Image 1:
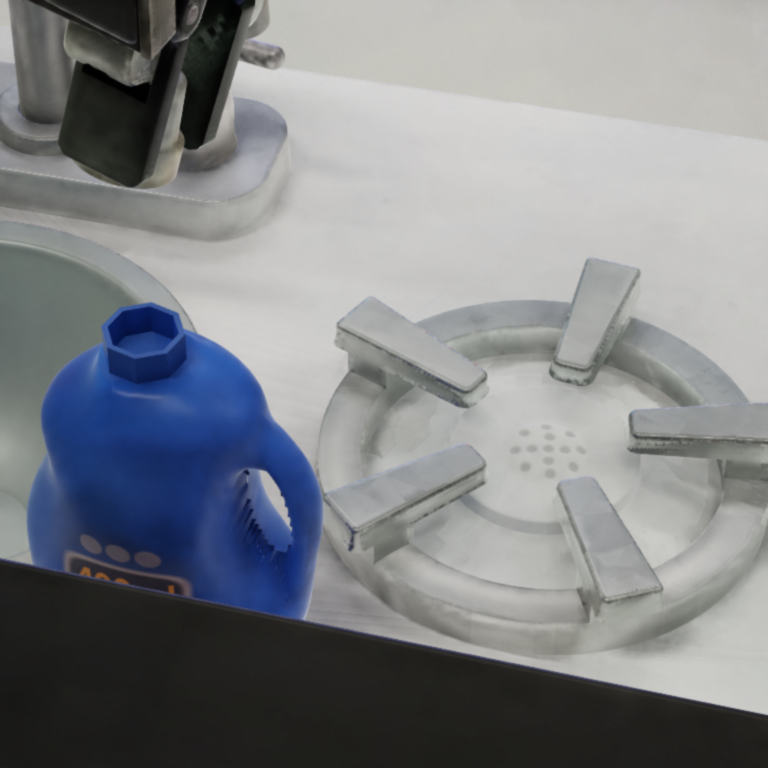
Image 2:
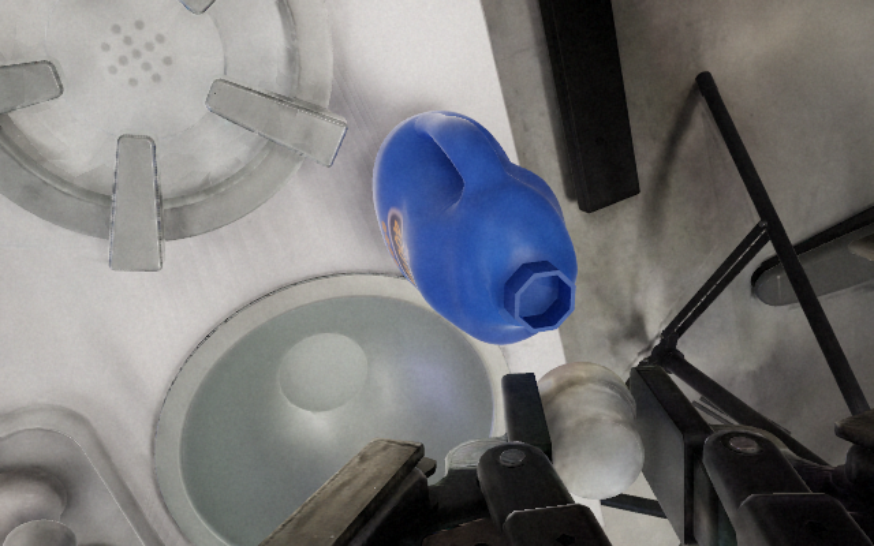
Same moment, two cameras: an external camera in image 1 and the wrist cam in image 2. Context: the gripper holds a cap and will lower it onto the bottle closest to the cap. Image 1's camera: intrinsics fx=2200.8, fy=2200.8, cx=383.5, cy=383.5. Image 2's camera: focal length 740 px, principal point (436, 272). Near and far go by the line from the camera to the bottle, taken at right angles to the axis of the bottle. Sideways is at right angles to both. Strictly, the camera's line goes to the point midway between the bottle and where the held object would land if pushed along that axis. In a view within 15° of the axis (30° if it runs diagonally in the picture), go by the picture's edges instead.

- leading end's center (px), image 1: (122, 162)
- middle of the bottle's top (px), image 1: (142, 329)
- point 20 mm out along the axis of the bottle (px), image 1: (137, 265)
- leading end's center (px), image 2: (578, 409)
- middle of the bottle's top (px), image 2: (545, 302)
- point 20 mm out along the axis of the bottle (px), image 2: (578, 333)
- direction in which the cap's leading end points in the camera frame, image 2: [0.02, -0.25, 0.97]
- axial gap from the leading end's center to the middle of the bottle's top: 39.6 mm
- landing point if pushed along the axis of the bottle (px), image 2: (513, 335)
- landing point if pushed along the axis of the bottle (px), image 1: (134, 293)

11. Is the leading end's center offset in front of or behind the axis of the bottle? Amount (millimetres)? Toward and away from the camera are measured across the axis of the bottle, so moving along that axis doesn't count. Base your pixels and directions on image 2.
0.4 mm behind

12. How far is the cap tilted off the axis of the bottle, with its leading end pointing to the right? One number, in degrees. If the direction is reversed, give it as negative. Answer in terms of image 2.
8

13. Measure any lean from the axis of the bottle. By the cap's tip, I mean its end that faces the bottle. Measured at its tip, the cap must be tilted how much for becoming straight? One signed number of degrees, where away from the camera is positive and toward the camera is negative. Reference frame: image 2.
-18°

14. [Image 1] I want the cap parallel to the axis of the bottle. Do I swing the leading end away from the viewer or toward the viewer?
away

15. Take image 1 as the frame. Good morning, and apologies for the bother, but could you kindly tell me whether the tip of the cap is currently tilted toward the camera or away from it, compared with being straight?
Toward
